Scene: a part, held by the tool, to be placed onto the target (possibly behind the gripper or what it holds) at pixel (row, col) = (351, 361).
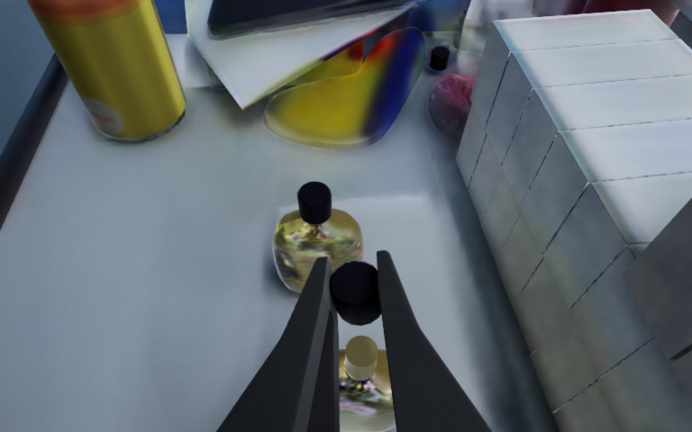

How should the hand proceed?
Tilt the part's top 8° to the right and 3° away from the viewer, pivoting on its leading end. Move the part 1.3 mm to the right and 3.4 mm toward the viewer. Then push it straight on.

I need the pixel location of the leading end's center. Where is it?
(360, 302)

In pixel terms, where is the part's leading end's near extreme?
(359, 326)

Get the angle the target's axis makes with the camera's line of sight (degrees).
22°

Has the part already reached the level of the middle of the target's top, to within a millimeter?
no

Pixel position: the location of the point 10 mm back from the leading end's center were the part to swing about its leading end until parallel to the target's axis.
(361, 286)

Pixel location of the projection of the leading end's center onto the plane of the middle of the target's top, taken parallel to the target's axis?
(358, 341)
